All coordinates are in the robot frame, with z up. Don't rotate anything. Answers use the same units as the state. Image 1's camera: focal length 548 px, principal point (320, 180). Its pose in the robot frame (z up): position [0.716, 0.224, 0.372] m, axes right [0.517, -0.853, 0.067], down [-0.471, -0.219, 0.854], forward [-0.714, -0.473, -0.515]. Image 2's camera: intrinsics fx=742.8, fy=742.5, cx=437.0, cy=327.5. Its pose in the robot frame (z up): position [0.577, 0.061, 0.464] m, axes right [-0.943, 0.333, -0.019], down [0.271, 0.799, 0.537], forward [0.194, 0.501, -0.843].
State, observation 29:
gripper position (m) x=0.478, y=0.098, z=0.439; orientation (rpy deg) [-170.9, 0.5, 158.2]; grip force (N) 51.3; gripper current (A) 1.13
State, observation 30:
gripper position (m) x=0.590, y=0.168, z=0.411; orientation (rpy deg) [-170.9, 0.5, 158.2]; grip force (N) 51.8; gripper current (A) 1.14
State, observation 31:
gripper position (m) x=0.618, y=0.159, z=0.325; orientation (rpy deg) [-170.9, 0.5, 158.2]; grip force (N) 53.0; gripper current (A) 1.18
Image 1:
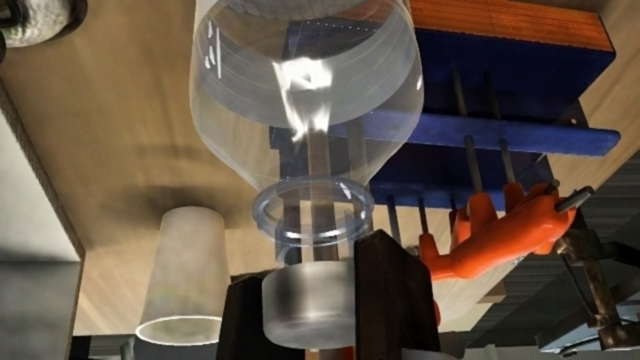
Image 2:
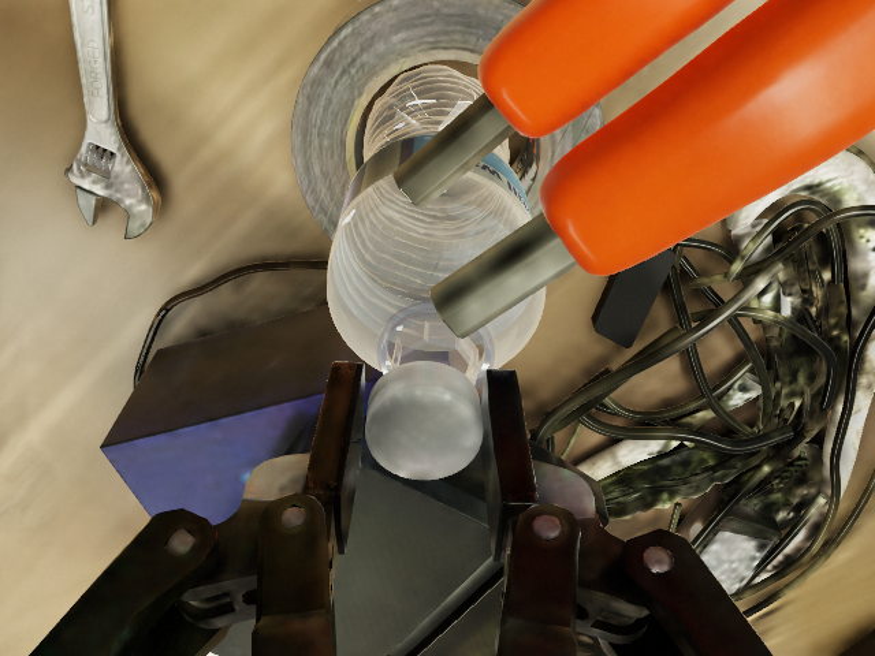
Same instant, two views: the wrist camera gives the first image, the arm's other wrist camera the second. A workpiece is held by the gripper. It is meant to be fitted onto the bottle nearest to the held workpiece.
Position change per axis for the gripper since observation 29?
x=0.140, y=0.061, z=-0.114
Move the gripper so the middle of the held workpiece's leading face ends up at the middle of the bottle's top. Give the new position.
x=0.615, y=0.156, z=0.317
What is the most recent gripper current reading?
1.18 A
